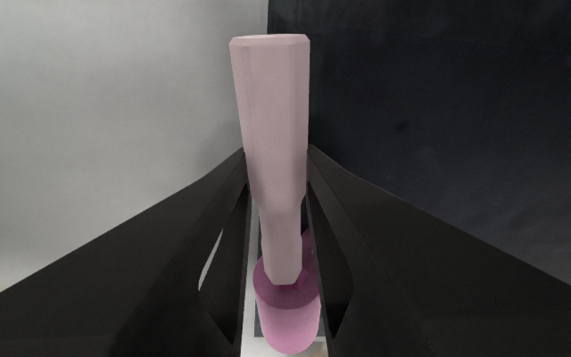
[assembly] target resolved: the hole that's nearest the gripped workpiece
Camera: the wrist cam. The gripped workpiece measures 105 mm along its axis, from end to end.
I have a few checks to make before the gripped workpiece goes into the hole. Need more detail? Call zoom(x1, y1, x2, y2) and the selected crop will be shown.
zoom(170, 120, 380, 330)
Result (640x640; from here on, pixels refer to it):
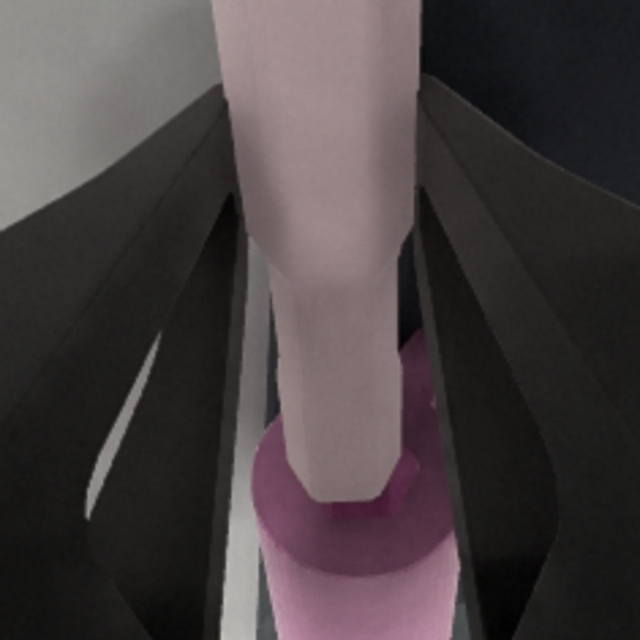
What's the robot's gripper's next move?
Move the gripped workpiece 2.5 mm right and 3.2 mm to the far side. Then slide it straight in.
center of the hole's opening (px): [359, 467]
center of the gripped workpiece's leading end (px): [344, 458]
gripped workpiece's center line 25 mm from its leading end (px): [338, 356]
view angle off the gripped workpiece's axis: 35°
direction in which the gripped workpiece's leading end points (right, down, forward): [0.03, 0.83, 0.55]
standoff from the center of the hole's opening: 7.8 mm
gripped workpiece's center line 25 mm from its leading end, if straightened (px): [339, 360]
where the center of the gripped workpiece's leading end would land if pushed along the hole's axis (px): [345, 484]
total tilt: 2°
